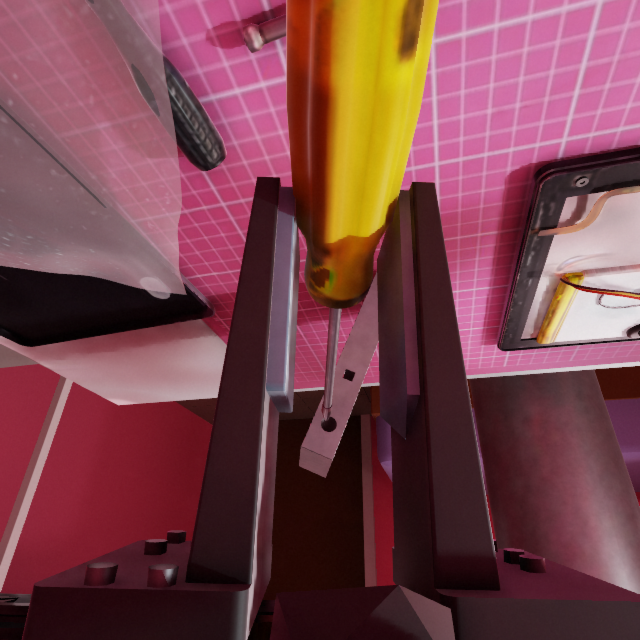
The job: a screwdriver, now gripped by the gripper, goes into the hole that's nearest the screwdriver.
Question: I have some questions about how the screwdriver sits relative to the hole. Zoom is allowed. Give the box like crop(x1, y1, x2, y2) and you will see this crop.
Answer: crop(270, 370, 370, 470)
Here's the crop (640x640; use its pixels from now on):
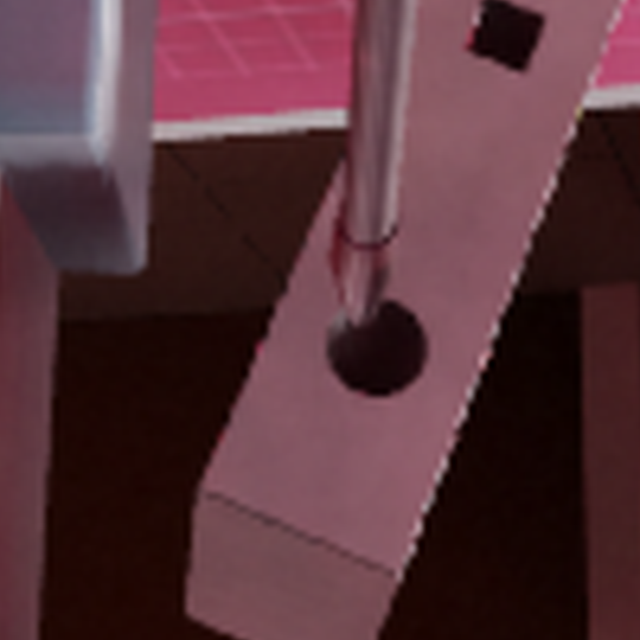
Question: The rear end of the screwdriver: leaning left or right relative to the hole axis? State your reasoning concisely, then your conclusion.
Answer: Leading end at [359, 310]
30 mm back along its center line: [372, 134]
If it were straight, that would be at [399, 151]
The difference has a component of 30.4 px left
At about 17.12 px/mm, that's 30.4 / 17.12 = 1.8 mm
Its rear end leans asin(1.8 / 30) = 3° that way, so its leading end points right
So: Left
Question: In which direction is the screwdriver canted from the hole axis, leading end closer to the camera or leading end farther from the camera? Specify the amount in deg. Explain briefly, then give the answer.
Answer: If it were straight, the screwdriver would be seen about 18° from end-on
It's seen about 20° from end-on
Its rear end leans 20 - 18 = 2° farther from the camera, so its leading end points closer to the camera
So: Closer, 2 degrees
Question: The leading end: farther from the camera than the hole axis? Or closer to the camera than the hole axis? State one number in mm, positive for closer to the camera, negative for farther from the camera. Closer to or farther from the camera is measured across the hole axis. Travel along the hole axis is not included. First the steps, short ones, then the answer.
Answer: Leading end at [359, 310], hole at [376, 346]
Gap along the axis ≈ 15.7 mm
Pushed straight in, it lands at [343, 376]
Its miss has a component of 37.8 px closer to the camera
Scale that way ≈ 13.43 px/mm
Offset = 37.8 / 13.43 = 2.8 mm
So: 2.8
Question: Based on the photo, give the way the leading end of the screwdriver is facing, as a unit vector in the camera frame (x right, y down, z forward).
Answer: [-0.01, 0.54, 0.84]
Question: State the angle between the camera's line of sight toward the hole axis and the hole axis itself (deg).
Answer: 17 degrees
